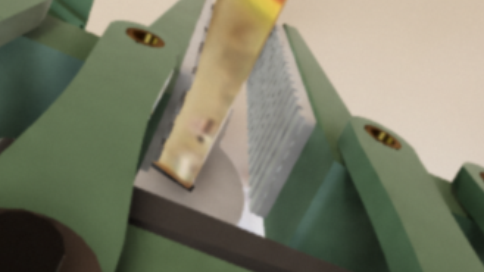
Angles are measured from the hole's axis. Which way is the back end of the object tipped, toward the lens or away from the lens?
Away from the lens

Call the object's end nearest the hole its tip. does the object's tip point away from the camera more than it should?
no

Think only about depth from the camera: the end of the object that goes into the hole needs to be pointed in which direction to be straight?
Away from the camera

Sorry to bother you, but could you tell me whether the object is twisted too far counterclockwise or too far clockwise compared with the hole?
Clockwise

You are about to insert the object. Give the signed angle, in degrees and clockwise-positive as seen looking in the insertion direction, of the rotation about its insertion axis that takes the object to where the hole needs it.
-11.4°

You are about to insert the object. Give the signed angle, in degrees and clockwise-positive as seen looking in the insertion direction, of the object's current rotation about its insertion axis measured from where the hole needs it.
+11.4°

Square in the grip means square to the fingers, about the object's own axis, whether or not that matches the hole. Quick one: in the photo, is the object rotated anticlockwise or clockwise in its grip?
It's rotated clockwise in its grip.

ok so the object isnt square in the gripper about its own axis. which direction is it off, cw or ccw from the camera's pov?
cw
